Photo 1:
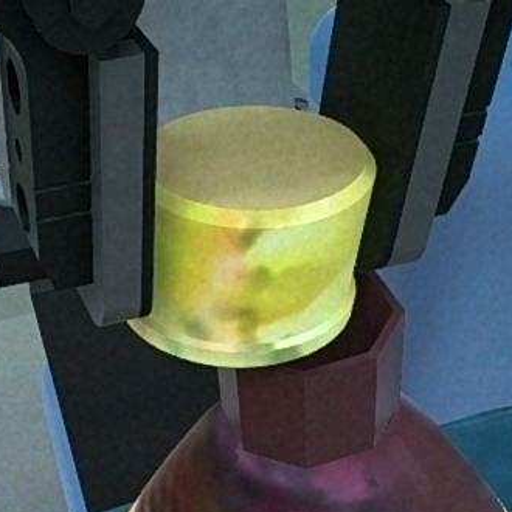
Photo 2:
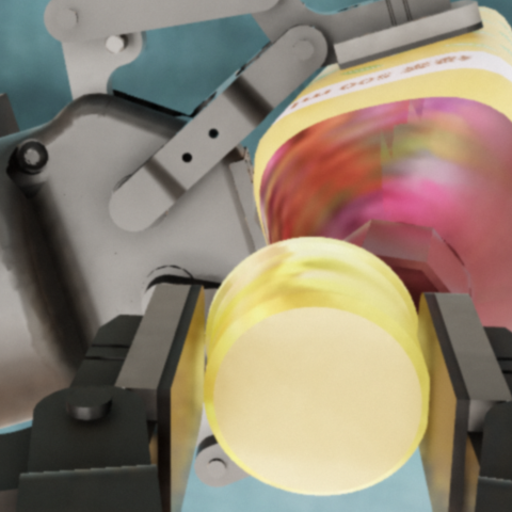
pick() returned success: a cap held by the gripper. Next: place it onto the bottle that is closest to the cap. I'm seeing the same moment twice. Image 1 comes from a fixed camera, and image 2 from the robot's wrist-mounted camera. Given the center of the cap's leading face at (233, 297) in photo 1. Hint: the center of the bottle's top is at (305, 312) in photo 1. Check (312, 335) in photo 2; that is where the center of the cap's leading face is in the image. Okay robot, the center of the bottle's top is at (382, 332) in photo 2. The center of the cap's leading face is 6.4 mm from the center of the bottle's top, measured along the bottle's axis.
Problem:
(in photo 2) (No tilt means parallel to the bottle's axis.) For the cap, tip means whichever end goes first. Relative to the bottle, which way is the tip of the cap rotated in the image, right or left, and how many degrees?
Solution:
Left, 9 degrees
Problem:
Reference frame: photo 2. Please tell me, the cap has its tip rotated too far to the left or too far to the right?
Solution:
Too far to the left.
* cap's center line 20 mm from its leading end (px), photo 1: (247, 172)
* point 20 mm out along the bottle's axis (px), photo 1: (303, 199)
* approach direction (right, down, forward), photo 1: [0.19, 0.67, 0.71]
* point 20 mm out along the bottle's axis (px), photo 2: (370, 386)
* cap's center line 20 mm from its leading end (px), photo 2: (313, 392)
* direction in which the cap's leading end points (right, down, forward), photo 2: [0.02, -0.25, 0.97]
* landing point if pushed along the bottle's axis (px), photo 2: (318, 319)
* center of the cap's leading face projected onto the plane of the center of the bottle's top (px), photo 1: (236, 330)
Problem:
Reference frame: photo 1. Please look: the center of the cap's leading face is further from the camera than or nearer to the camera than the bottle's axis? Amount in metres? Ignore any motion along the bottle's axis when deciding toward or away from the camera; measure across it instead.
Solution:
nearer, 0.003 m
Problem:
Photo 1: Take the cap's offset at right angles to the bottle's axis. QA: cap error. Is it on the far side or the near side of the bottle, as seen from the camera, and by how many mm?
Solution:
Near side, 3 mm
